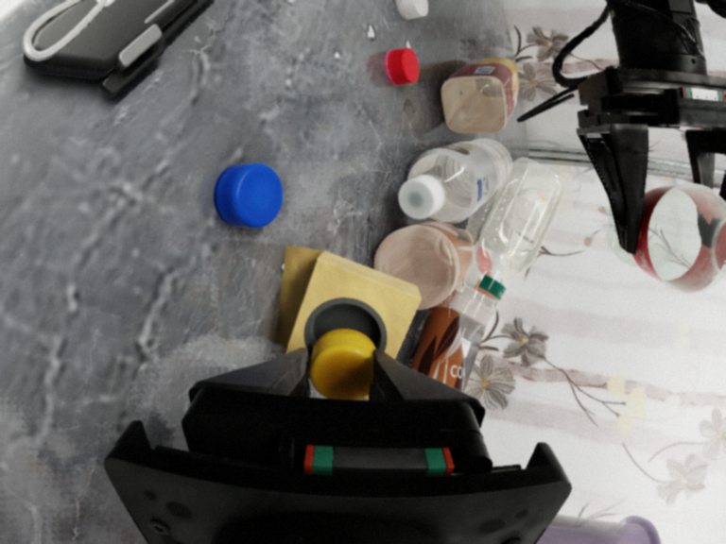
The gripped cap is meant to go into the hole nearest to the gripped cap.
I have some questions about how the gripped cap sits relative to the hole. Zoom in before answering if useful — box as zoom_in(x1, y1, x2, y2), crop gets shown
zoom_in(260, 280, 410, 430)
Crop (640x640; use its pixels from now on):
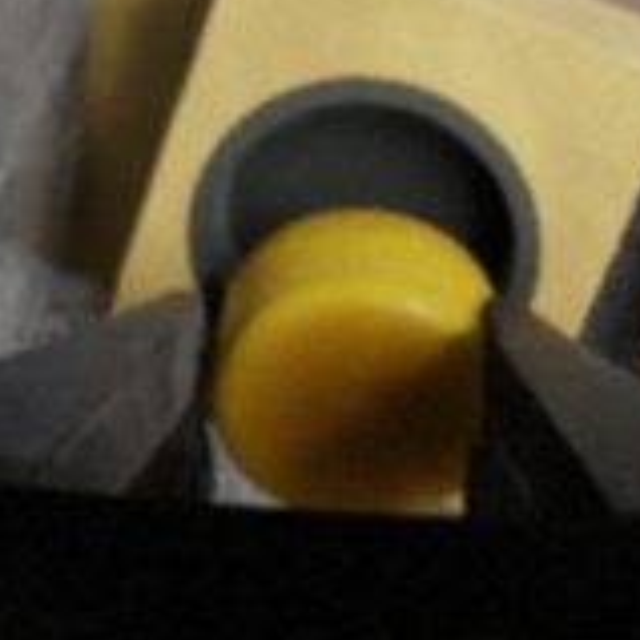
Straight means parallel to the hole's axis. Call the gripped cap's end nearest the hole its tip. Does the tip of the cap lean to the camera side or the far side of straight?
It leans to the camera side, by 6°.
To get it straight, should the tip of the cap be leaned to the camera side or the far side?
Lean it 6° to the far side.
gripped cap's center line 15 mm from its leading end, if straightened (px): (346, 393)
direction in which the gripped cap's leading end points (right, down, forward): [-0.03, -0.32, 0.95]
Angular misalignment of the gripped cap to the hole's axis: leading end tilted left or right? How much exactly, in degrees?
left, 6°
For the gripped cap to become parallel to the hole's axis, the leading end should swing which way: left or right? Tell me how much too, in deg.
right, 6°
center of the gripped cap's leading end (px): (360, 330)
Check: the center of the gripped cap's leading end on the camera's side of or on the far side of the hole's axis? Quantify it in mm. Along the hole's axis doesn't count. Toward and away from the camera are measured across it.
far side, 8.3 mm
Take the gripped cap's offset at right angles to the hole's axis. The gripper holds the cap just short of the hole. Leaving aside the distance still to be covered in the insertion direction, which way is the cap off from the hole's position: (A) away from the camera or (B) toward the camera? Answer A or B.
A
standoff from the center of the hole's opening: 3.1 mm
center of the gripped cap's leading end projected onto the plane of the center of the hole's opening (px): (363, 319)
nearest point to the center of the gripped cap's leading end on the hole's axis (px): (359, 258)
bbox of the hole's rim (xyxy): [212, 102, 515, 383]
